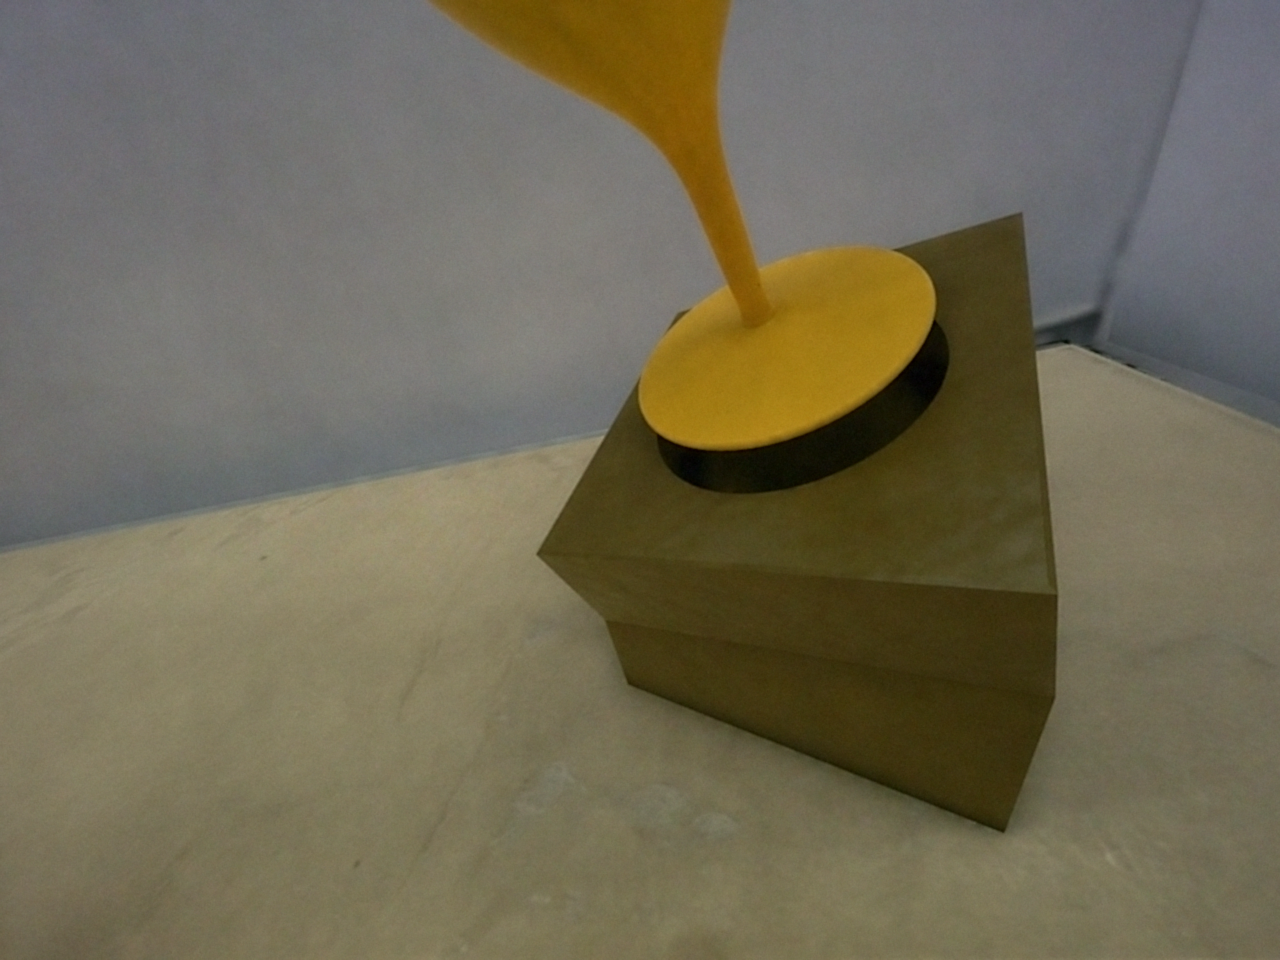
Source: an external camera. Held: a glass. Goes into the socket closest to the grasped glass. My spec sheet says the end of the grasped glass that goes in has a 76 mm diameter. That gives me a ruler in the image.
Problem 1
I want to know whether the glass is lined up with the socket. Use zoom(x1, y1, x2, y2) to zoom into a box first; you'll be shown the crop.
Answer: zoom(340, 0, 1080, 740)
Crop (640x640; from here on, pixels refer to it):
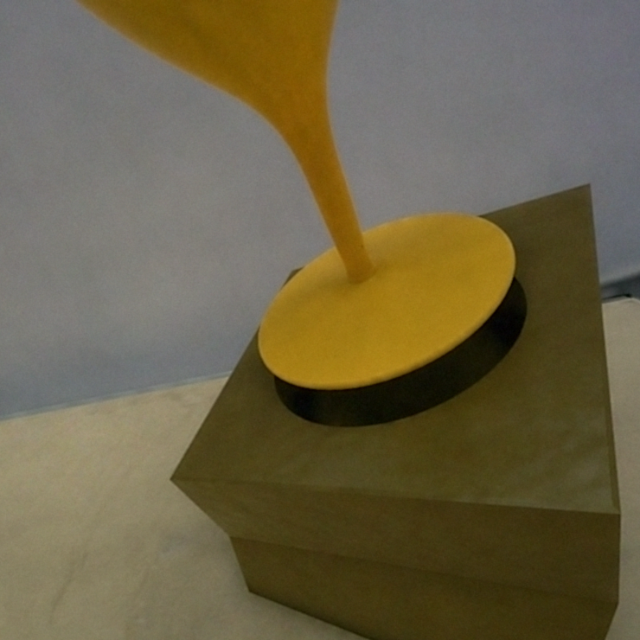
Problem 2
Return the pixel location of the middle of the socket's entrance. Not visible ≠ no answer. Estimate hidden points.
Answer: (383, 332)
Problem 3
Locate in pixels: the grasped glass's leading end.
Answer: (371, 297)
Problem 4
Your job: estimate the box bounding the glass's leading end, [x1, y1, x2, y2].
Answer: [260, 220, 514, 391]
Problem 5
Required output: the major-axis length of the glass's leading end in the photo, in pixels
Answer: 271 px
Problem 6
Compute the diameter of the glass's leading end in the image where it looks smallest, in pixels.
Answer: 143 px
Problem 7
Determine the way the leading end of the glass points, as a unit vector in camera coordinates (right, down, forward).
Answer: [0.47, 0.62, 0.63]
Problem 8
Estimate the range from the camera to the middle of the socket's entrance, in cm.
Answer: 14.7 cm
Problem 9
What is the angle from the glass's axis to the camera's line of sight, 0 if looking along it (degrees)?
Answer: 57°
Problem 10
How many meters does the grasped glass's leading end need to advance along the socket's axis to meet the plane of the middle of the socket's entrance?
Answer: 0.014 m
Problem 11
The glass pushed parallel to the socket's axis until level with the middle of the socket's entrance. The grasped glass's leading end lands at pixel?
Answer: (384, 331)
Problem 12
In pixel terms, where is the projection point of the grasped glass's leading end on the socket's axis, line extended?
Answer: (369, 298)
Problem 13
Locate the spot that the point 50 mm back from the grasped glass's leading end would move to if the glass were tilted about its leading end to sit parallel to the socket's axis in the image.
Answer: (302, 125)
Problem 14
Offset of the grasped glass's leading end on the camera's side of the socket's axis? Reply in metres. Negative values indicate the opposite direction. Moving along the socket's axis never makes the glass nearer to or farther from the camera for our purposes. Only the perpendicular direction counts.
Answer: 0.000
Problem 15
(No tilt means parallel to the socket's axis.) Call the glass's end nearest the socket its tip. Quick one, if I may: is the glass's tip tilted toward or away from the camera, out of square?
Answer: Away
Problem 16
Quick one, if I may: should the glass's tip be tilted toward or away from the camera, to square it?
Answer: Toward
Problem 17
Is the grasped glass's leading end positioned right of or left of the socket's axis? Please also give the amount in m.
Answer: Right, 0.001 m
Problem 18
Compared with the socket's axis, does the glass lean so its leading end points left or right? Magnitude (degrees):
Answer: Left, 1°
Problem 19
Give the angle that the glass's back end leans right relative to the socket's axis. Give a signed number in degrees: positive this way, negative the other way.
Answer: +1
